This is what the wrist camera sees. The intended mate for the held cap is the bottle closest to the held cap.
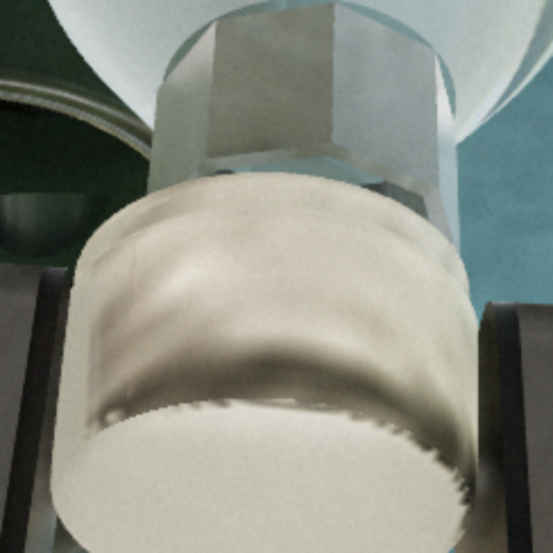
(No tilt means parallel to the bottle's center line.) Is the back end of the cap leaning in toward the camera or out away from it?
away
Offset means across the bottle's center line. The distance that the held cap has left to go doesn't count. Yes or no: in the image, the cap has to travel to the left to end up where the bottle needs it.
No
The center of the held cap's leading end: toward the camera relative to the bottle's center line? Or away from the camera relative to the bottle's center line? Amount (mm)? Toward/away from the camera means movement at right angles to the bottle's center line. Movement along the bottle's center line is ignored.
toward, 4.0 mm
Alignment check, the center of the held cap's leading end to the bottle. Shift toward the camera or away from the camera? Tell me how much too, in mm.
away, 4.0 mm
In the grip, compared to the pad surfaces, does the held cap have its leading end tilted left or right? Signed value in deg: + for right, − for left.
0
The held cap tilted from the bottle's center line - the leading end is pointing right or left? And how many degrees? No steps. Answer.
0 degrees
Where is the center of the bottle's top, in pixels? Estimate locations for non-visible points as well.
(303, 248)
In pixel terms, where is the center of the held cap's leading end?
(272, 291)
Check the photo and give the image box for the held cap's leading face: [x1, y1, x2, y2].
[75, 169, 469, 395]
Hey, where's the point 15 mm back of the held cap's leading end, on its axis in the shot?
(265, 464)
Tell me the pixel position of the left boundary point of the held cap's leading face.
(75, 283)
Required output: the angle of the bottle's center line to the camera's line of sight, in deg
51 degrees
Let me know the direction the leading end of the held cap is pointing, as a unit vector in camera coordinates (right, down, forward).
[0.02, -0.77, 0.64]
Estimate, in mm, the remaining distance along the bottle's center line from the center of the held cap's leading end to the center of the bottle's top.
7.5 mm
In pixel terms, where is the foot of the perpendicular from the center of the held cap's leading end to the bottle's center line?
(300, 324)
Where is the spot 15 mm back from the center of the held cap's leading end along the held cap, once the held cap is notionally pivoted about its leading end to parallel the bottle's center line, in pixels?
(263, 459)
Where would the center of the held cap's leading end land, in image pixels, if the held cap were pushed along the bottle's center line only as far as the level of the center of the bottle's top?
(276, 215)
